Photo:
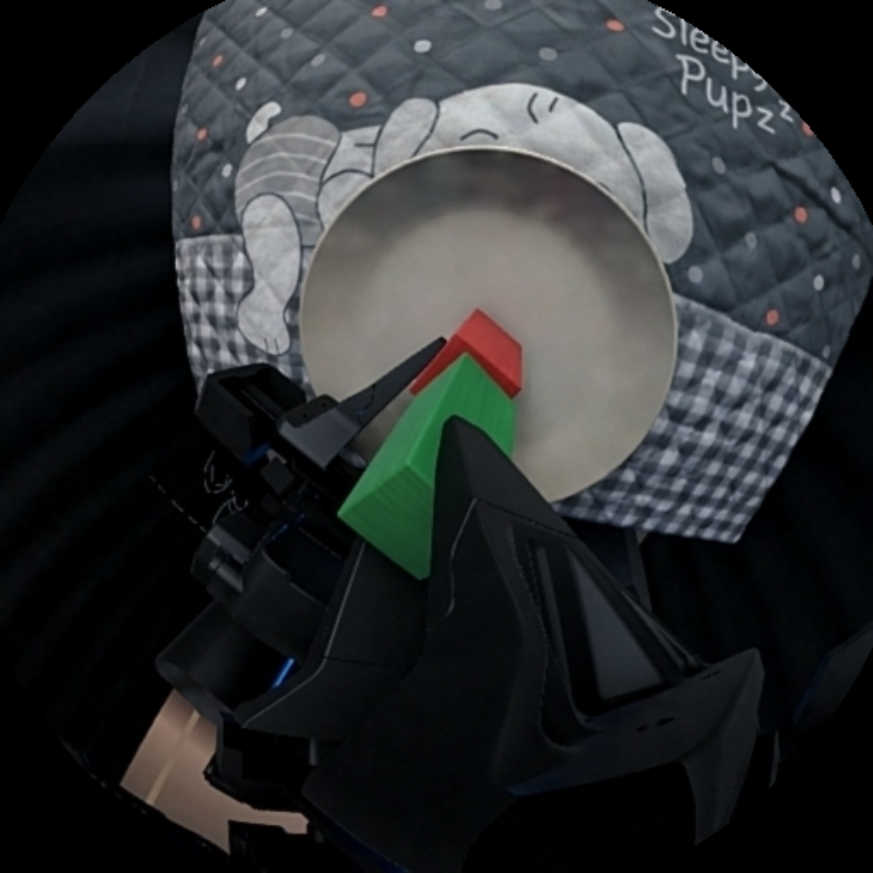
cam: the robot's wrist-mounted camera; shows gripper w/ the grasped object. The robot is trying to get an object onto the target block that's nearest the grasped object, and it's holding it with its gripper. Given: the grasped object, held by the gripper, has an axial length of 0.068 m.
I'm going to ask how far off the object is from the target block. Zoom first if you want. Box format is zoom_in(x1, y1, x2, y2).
zoom_in(360, 280, 710, 630)
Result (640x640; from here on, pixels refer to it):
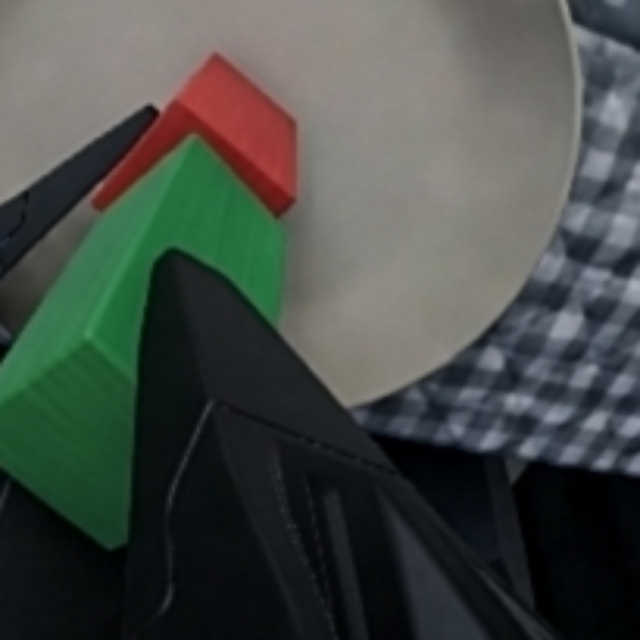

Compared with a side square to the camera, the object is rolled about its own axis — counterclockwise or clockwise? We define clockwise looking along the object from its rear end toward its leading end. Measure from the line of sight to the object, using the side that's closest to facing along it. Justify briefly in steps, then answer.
Across its leading end, its midline runs from [146, 172] to [238, 267]
Square to the camera, that would run from [131, 197] to [256, 245]
So it's rolled about 28° clockwise
=> Clockwise

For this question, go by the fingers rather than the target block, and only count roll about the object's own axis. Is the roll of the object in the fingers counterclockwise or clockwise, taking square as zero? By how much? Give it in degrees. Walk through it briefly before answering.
Across its leading end, its midline runs from [146, 172] to [238, 267]
Square in the fingers, that would run from [142, 177] to [243, 262]
So it's rolled about 6° clockwise
=> Clockwise, 6°

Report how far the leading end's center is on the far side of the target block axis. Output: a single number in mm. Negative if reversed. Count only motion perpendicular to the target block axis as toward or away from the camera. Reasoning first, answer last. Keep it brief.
Leading end at [193, 220], target block at [189, 201]
Gap along the axis ≈ 1.2 mm
Pushed straight on, it lands at [194, 218]
Its miss has a component of 13.1 px away from the camera
Scale that way ≈ 4.25 px/mm
Offset = 13.1 / 4.25 = 3.1 mm
=> 3.1

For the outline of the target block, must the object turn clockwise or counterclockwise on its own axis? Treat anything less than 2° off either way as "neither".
Counterclockwise

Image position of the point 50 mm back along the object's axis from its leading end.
[135, 372]

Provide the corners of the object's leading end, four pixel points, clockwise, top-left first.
[103, 211], [195, 130], [288, 231], [191, 300]

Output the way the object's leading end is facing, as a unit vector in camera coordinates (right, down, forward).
[0.24, -0.52, 0.82]

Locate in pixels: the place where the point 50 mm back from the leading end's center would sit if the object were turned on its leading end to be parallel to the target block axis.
[134, 373]

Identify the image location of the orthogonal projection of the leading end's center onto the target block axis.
[188, 204]
